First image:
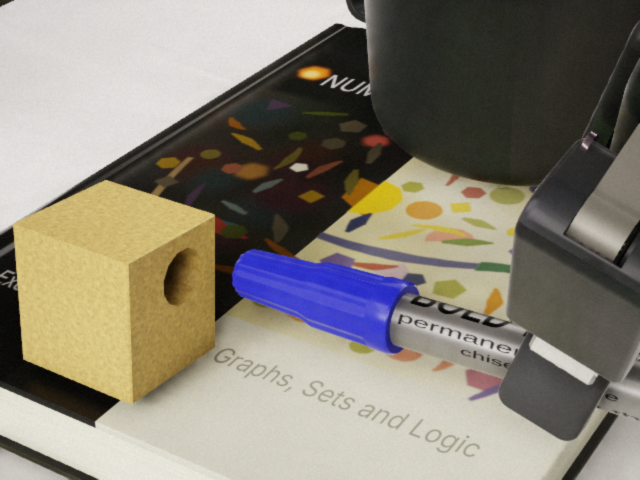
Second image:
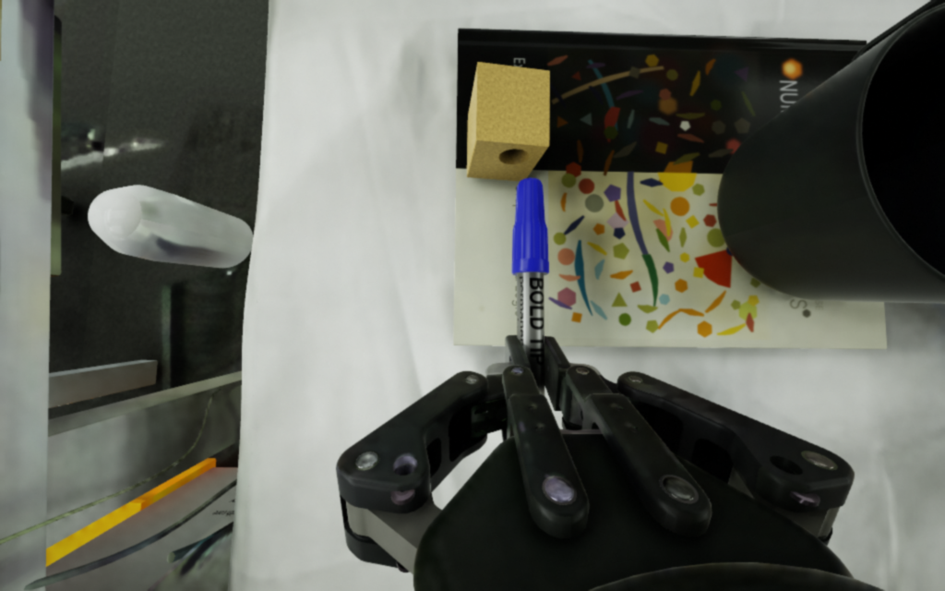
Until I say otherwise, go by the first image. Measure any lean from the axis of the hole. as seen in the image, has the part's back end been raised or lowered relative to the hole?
it's been raised.
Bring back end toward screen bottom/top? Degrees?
Toward screen bottom, 1.7°
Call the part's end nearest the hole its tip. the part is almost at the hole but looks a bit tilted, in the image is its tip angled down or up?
its tip is angled down.
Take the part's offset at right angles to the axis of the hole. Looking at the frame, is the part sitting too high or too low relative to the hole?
Too high
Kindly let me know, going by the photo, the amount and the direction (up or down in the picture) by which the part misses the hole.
Up, 6.9 mm
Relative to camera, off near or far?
Far
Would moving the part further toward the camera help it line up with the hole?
Yes
